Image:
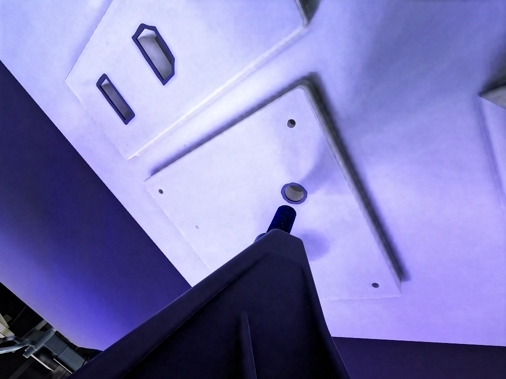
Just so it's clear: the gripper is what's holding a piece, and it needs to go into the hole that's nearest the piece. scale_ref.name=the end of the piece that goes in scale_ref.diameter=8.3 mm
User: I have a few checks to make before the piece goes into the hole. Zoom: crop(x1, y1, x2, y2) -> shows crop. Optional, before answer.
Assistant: crop(230, 160, 330, 260)
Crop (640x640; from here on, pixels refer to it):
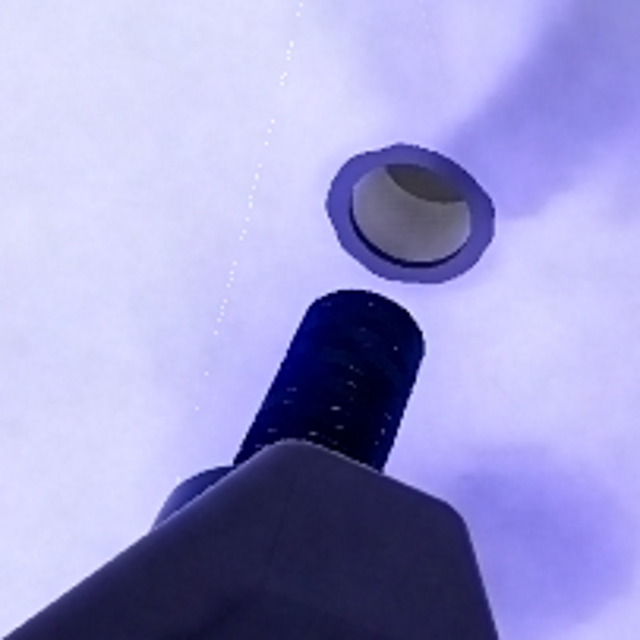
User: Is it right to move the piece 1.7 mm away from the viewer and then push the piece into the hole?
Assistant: Not yet. That move goes the wrong way. Move the piece 1.7 mm toward the viewer. Then guide it straight in.
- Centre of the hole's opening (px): (408, 217)
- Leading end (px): (363, 336)
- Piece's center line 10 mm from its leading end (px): (321, 434)
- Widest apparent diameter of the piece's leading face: 126 px
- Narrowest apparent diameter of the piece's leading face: 94 px
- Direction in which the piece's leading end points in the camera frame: [0.37, -0.52, 0.77]
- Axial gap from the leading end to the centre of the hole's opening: 12.3 mm
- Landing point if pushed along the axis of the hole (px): (406, 236)
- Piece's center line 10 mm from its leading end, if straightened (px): (321, 432)
